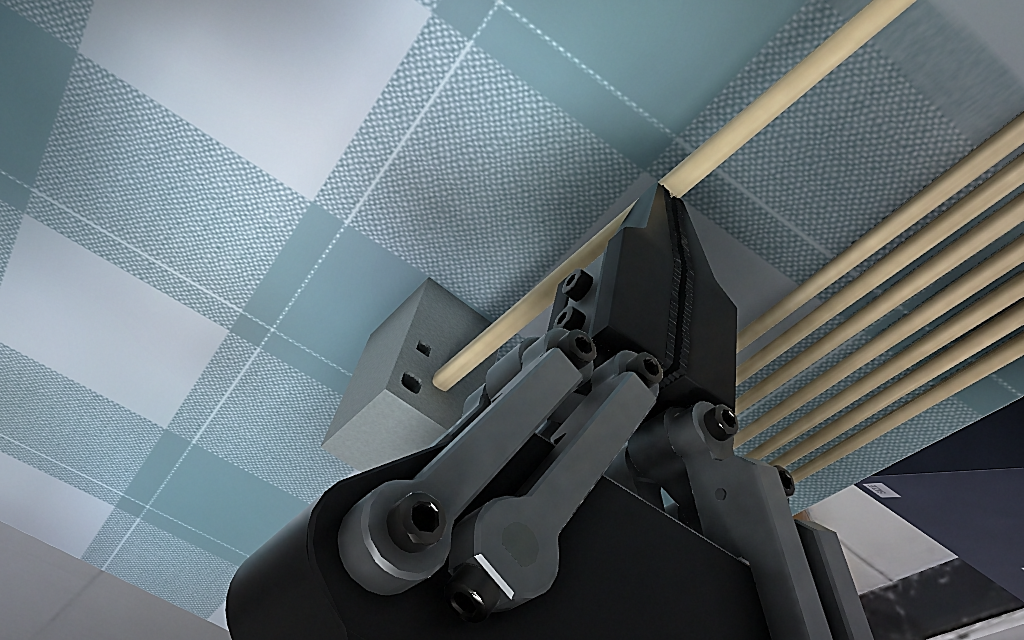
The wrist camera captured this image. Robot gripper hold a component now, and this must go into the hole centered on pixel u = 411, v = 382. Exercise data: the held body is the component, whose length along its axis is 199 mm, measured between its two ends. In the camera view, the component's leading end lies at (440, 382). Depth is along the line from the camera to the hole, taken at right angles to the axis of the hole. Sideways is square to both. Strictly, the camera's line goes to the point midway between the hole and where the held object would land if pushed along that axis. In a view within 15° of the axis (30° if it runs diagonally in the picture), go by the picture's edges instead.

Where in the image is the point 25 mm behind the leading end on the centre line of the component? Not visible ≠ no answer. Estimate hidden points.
(486, 343)
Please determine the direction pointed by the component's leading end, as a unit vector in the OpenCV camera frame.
[-0.57, 0.48, 0.66]
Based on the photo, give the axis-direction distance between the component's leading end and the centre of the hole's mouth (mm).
1.4
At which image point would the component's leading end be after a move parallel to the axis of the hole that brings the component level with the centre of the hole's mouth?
(437, 384)
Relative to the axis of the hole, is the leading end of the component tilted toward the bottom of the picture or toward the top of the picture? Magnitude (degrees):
0°
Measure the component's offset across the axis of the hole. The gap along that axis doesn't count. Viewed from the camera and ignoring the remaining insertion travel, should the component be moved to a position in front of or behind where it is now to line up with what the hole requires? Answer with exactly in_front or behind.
in_front
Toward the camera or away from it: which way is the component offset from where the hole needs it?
Away
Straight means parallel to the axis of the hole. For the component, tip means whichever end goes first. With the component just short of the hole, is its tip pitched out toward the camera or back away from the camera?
Back away from the camera
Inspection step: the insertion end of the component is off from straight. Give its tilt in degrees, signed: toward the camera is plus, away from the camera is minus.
-7°
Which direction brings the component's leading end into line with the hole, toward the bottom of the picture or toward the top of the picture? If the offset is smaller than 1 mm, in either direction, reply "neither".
up
